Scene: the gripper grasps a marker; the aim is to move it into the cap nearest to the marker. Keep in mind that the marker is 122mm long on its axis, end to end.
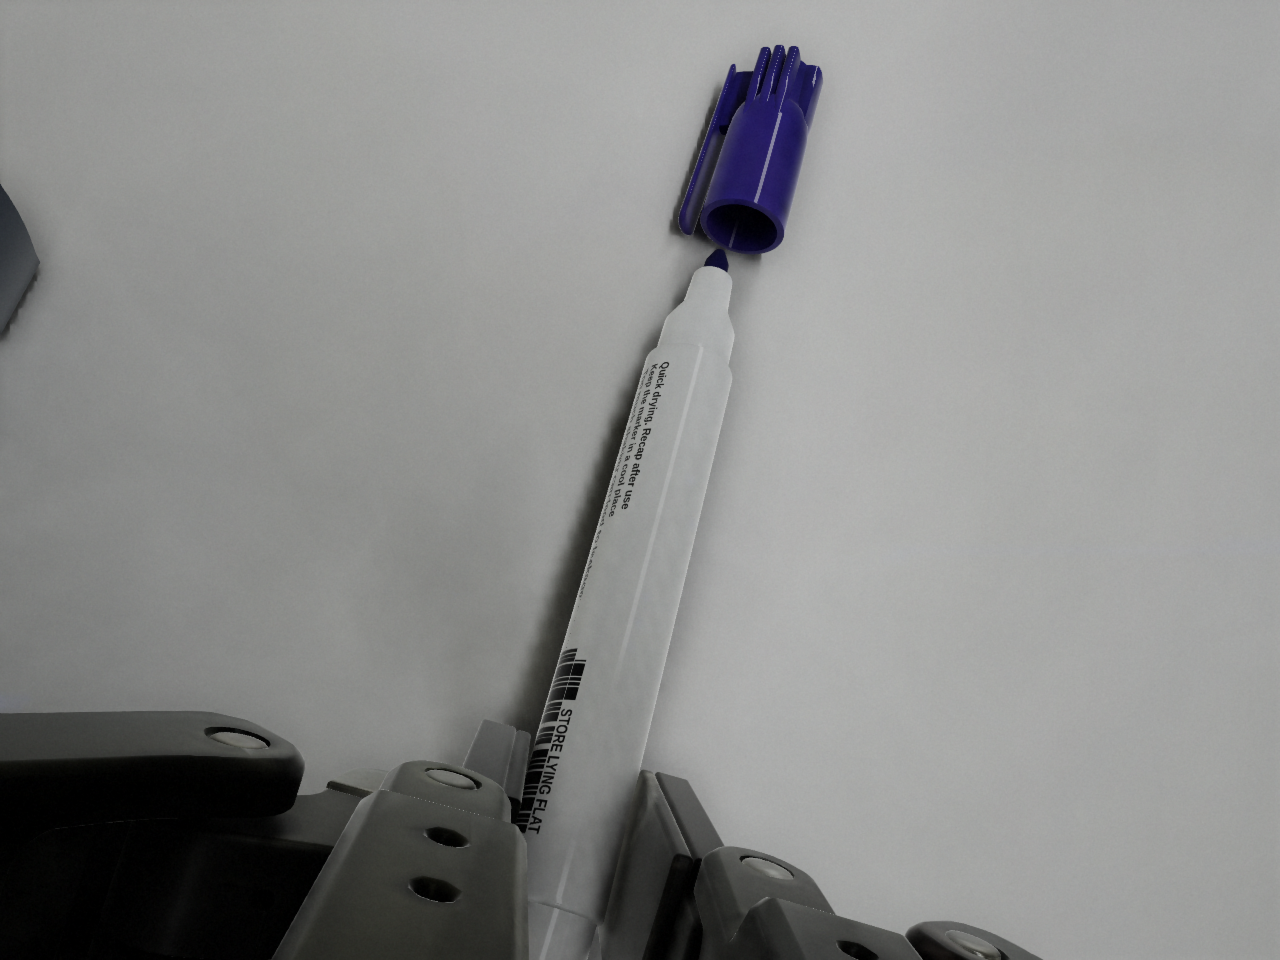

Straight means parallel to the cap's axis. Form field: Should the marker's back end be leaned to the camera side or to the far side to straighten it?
The back end should be leaned 9° to the far side.
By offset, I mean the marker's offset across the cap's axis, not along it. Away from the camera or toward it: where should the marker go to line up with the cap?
Toward it
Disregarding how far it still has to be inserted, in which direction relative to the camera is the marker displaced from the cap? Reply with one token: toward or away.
away
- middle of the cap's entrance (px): [741, 228]
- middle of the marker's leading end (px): [720, 250]
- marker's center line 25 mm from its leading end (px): [692, 355]
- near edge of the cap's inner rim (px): [748, 206]
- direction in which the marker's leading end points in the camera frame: [0.23, -0.83, 0.50]
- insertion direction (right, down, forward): [0.27, -0.89, 0.36]
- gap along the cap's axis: 4.1 mm
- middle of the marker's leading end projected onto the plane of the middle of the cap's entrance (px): [725, 232]
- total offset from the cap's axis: 3.6 mm
